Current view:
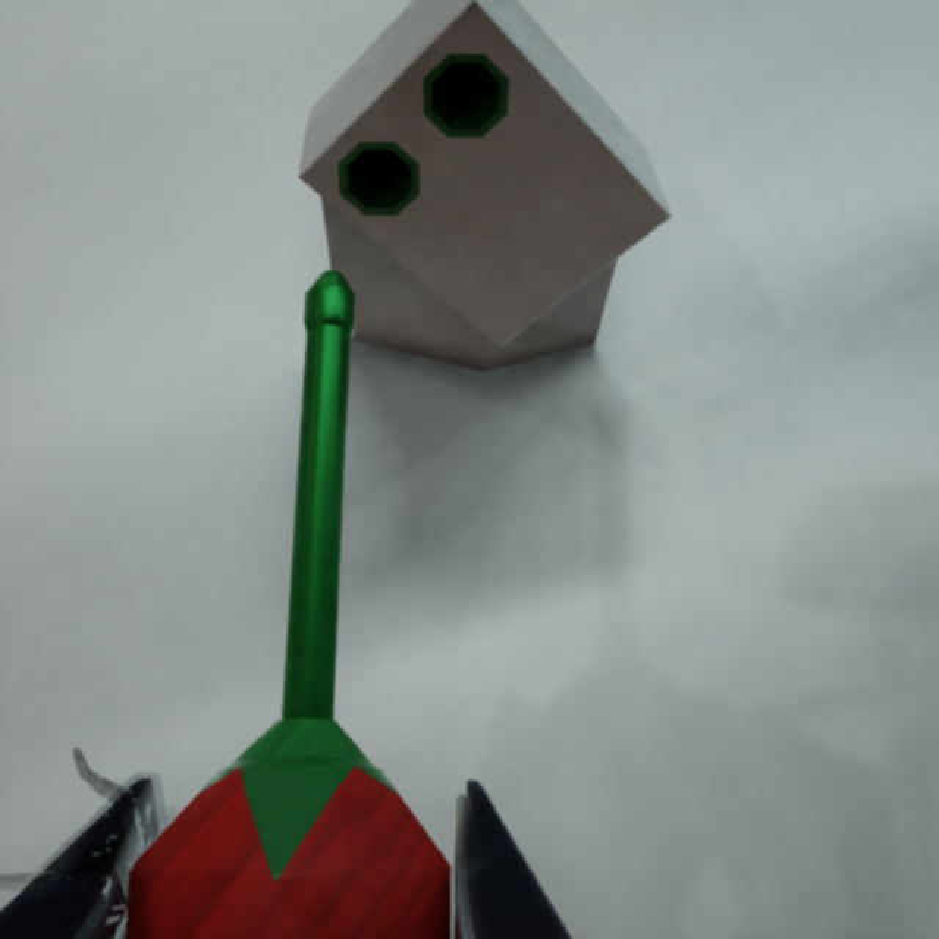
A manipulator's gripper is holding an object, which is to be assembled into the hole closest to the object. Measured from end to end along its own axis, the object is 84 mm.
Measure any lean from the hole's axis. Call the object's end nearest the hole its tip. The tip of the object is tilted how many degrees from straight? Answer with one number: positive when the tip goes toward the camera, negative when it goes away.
+23.7°

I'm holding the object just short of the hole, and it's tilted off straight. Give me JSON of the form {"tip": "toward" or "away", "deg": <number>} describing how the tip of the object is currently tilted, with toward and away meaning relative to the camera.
{"tip": "toward", "deg": 23.7}

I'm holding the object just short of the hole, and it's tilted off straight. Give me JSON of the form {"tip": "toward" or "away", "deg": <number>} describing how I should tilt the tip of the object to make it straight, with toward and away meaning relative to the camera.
{"tip": "away", "deg": 23.7}

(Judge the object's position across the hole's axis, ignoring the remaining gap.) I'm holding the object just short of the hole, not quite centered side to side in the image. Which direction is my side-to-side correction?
Rightward.

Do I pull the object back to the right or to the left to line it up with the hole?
right
